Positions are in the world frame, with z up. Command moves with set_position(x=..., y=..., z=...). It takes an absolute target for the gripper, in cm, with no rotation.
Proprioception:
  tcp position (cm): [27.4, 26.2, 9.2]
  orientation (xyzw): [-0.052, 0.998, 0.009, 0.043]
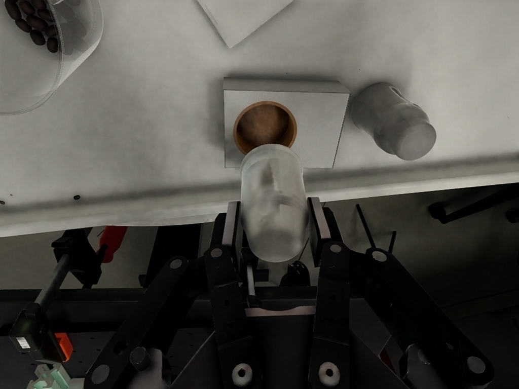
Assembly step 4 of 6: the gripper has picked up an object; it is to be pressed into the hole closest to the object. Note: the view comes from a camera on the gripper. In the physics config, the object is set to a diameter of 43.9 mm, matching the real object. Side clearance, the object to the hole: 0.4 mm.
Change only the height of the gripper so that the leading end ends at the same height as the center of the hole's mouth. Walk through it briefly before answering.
Now at [27.4, 26.2, 9.2]
Move by [0.0, 0.0, -3.4]
x: 27.4 + 0.0 = 27.4
y: 26.2 + 0.0 = 26.2
z: 9.2 - 3.4 = 5.8
=> set_position(x=27.4, y=26.2, z=5.8)

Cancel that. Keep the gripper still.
set_position(x=27.4, y=26.2, z=9.2)
